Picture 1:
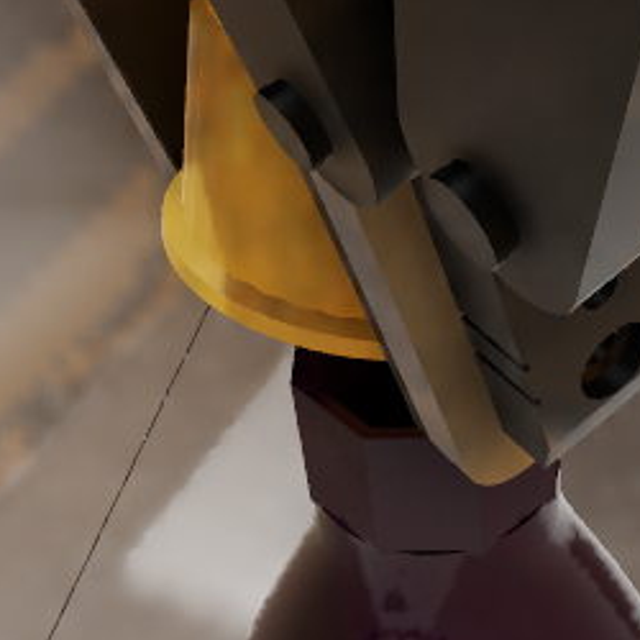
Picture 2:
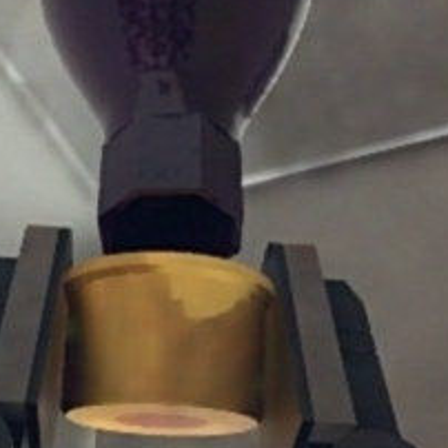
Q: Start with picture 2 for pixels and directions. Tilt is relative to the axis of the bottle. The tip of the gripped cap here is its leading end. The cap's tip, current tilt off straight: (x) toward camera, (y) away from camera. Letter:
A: x
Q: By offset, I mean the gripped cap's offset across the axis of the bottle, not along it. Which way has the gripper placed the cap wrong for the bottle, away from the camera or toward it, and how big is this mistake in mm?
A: Toward the camera, 6 mm.
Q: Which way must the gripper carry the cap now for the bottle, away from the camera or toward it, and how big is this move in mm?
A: Away from the camera, 6 mm.
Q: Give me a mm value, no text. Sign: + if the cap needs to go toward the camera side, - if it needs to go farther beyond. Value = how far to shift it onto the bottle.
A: -6
